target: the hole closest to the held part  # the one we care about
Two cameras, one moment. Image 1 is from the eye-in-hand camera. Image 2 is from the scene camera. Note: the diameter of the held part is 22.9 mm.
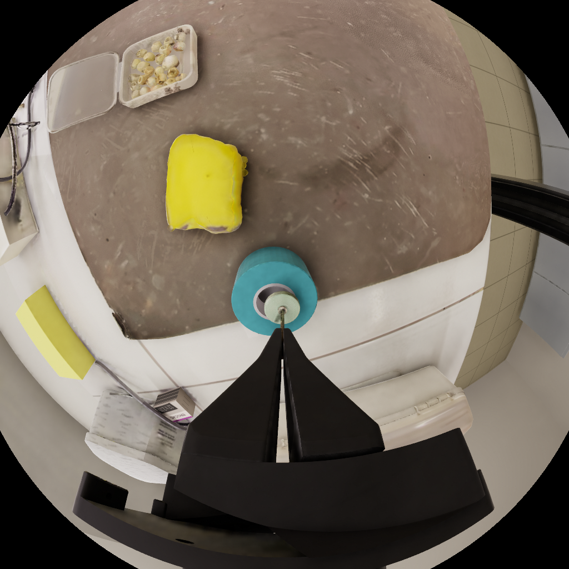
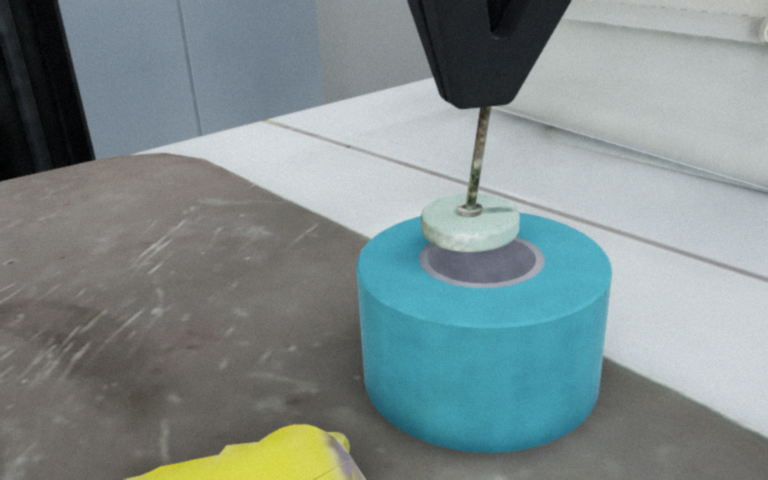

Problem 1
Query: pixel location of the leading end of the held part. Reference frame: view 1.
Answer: (281, 306)

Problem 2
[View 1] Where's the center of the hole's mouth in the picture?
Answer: (274, 302)

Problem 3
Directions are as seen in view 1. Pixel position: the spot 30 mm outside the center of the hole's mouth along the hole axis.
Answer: (277, 330)

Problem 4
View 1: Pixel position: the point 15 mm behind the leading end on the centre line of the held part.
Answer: (283, 319)

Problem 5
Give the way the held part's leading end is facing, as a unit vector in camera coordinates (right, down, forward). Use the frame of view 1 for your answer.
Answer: [-0.06, -0.42, 0.90]

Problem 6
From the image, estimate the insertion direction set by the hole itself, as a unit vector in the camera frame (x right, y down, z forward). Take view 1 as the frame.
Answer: [-0.09, -0.45, 0.89]

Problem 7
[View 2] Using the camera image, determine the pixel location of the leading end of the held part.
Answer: (469, 230)

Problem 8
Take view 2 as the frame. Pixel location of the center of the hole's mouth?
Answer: (481, 257)

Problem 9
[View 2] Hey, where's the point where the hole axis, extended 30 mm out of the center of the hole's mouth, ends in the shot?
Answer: (483, 133)

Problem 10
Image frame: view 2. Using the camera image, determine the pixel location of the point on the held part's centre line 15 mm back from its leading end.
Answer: (469, 171)

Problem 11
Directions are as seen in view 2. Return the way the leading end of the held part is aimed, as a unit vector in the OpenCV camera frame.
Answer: [0.06, 0.89, 0.46]

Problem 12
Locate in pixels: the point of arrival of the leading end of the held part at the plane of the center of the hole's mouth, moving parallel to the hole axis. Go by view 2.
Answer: (469, 250)

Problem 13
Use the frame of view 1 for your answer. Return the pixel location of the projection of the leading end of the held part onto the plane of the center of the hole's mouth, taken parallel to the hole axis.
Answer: (281, 301)

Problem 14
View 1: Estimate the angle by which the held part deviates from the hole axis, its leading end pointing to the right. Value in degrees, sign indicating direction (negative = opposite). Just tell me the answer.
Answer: 1

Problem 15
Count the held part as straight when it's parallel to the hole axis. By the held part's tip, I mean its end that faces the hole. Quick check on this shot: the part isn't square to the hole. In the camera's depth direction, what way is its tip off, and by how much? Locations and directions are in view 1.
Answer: Away from the camera, 2°

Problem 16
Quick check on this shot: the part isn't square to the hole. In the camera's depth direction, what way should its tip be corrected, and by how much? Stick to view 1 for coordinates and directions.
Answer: Toward the camera, 2°

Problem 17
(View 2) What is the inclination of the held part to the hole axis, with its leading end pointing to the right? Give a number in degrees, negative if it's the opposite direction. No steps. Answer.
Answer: 0
